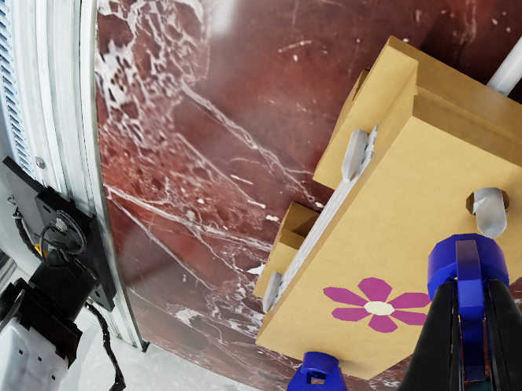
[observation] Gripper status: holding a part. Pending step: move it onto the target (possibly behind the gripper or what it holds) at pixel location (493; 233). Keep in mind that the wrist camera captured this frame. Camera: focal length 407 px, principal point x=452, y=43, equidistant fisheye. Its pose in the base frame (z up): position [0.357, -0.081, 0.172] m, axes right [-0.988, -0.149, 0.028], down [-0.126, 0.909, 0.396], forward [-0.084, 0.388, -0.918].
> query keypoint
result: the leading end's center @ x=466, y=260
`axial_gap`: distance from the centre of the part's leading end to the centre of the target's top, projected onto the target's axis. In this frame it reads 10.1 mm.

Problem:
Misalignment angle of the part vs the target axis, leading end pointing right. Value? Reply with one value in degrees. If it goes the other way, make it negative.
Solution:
-1
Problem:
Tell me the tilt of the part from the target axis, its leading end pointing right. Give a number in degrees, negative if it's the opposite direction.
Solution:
-1
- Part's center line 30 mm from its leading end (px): x=473, y=341
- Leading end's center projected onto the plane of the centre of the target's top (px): x=464, y=234
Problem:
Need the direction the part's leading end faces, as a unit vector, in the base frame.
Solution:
[-0.04, 0.22, -0.97]
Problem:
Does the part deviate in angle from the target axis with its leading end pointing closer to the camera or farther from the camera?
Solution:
Farther
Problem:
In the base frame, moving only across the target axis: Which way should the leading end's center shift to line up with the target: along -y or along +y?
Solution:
-y
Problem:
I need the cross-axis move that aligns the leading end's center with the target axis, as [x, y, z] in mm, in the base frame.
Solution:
[-8.5, -1.4, 0.0]
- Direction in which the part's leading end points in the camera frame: [-0.02, -0.18, 0.98]
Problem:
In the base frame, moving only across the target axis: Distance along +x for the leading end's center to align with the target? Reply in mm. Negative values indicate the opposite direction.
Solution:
-9
